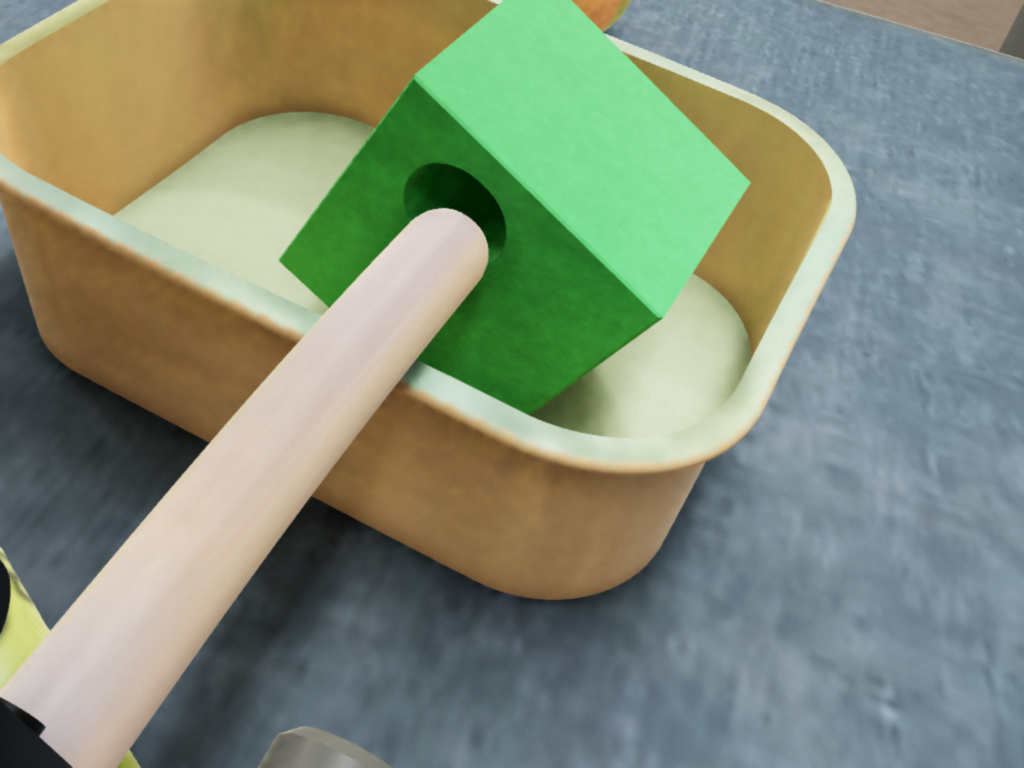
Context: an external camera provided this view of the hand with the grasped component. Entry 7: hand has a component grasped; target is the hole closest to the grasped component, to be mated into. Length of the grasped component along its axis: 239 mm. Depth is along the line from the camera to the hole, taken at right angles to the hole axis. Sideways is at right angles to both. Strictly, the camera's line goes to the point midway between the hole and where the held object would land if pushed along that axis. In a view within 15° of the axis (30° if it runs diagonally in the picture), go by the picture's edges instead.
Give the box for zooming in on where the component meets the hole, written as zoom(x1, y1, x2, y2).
zoom(170, 40, 600, 470)
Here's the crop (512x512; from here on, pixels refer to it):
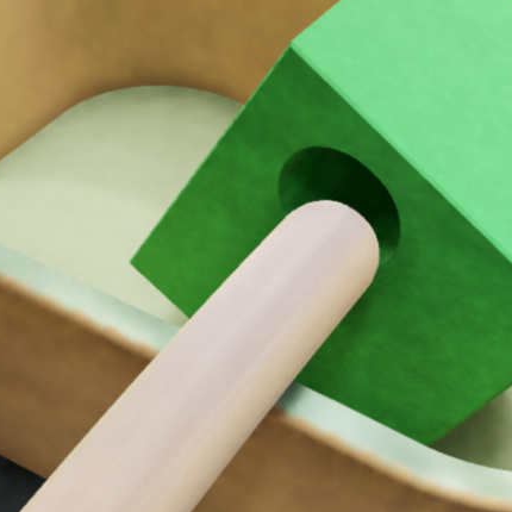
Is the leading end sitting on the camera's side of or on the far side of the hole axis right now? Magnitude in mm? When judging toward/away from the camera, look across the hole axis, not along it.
Camera's side, 2.6 mm
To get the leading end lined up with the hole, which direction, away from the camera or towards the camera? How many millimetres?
Away, 2.6 mm
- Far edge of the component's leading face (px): [319, 258]
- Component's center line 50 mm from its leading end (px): [163, 455]
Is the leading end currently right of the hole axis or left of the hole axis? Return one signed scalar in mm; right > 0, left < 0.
+2.9
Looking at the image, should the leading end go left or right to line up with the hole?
Left
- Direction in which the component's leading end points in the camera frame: [0.39, -0.61, 0.69]
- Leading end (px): [341, 234]
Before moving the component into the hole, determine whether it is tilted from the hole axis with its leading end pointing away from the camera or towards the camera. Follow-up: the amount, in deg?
Away, 4°
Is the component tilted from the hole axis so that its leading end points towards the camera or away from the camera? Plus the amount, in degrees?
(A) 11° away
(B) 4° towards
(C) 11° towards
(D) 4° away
D
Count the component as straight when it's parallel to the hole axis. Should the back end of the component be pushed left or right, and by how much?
Left, 3°
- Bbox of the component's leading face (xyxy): [301, 195, 382, 272]
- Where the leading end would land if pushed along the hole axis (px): [361, 214]
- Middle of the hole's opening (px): [338, 209]
